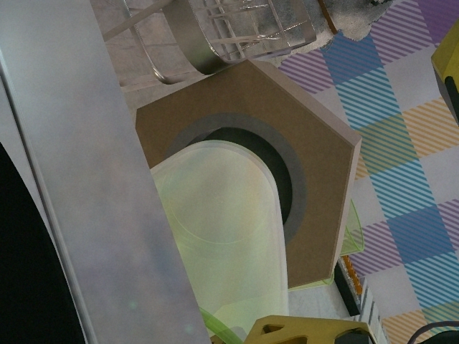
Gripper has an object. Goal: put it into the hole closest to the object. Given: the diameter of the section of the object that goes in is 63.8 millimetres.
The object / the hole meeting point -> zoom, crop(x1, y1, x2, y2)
crop(110, 90, 340, 320)
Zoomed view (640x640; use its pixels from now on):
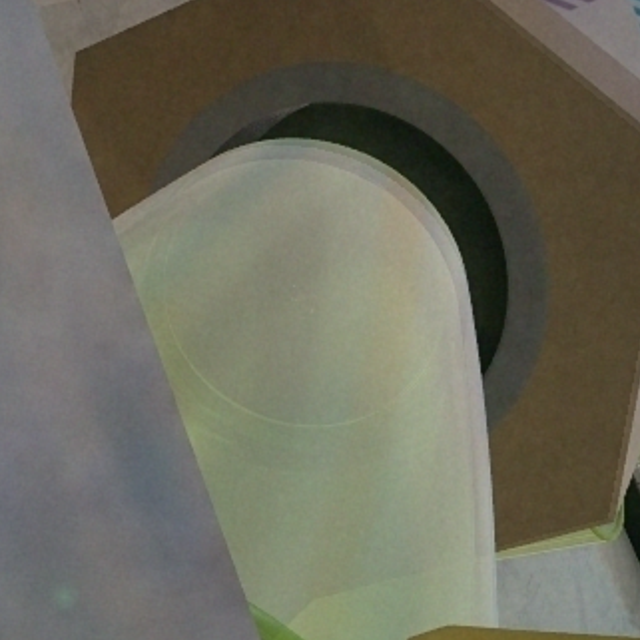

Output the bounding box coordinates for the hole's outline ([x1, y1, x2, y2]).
[174, 102, 507, 449]

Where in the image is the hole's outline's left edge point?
(172, 267)

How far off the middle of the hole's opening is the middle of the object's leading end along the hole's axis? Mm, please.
16.5 mm

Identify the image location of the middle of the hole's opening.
(333, 279)

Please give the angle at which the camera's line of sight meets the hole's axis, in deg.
22 deg

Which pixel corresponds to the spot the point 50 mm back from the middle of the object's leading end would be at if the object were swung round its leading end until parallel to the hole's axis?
(182, 370)

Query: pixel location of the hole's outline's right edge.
(508, 292)

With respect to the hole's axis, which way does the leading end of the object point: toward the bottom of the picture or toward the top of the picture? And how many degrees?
up, 10 deg

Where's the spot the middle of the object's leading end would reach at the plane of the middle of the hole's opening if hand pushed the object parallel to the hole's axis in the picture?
(333, 276)

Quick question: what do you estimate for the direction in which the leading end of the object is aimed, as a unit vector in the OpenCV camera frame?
[0.17, -0.34, 0.92]

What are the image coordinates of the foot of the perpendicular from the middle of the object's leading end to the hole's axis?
(303, 298)

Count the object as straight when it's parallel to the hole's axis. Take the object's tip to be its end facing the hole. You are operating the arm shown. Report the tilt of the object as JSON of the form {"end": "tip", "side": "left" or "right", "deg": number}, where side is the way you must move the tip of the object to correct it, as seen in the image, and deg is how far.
{"end": "tip", "side": "right", "deg": 9}

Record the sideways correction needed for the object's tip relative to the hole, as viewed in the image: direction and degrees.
Right, 9°
